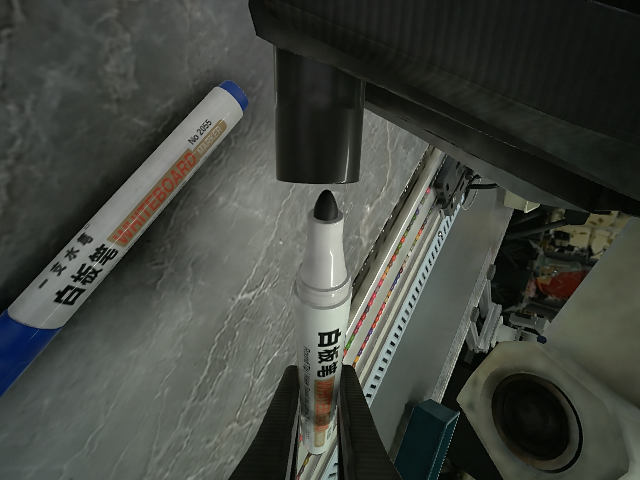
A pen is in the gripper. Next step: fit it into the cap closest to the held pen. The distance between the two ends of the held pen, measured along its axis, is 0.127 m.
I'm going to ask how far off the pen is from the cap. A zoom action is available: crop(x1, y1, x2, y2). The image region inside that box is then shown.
crop(230, 140, 430, 340)
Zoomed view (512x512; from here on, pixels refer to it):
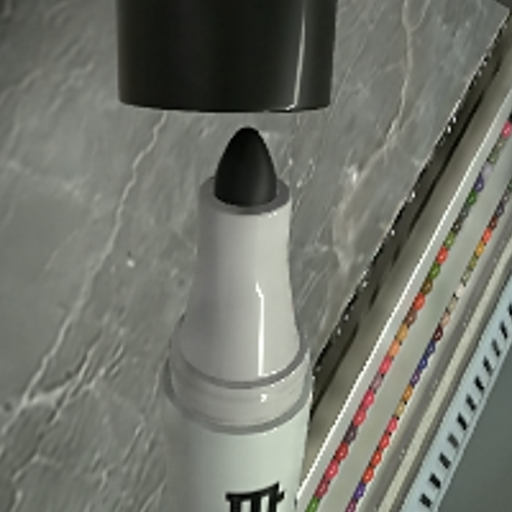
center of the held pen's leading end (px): (247, 127)
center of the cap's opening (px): (224, 102)
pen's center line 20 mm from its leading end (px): (238, 343)
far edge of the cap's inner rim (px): (226, 95)
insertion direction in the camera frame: [0.02, -0.95, -0.32]
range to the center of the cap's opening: 4.3 cm
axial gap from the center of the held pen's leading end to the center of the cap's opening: 2 mm
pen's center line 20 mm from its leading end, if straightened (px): (239, 385)
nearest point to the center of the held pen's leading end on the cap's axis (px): (224, 127)
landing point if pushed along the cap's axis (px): (248, 103)
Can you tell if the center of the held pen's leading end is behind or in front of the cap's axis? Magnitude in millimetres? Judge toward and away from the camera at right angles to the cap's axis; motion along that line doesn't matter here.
0 mm
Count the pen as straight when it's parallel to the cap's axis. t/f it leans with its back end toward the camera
false
